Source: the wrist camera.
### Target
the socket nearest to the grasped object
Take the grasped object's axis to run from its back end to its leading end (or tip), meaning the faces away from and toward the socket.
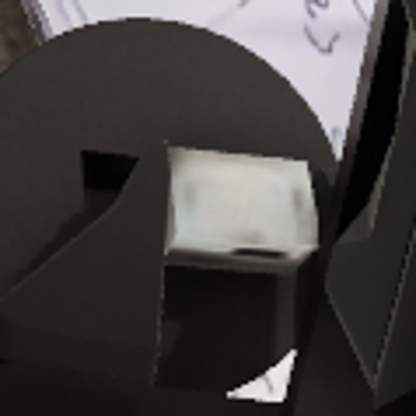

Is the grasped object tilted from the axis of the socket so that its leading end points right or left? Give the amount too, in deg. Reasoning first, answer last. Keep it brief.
Leading end at [225, 229]
10 mm back along its center line: [236, 211]
If it were straight, that would be at [237, 215]
The difference has a component of 0.7 px left
At about 5.63 px/mm, that's 0.7 / 5.63 = 0.1 mm
Its back end leans asin(0.1 / 10) = 1° that way, so its leading end points right
So: Right, 1°
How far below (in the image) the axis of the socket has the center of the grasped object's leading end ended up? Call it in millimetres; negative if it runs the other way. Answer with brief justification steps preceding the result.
Leading end at [225, 229], socket at [153, 201]
Gap along the axis ≈ 7.3 mm
Pushed straight in, it lands at [217, 238]
Its miss has a component of 33.0 px down in the image
Scale that way ≈ 5.1 px/mm
Offset = 33.0 / 5.1 = 6.5 mm
So: 6.5
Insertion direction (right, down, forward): [-0.23, 0.40, 0.89]
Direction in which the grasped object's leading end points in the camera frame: [-0.22, 0.48, 0.85]
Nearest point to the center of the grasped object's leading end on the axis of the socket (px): [159, 191]
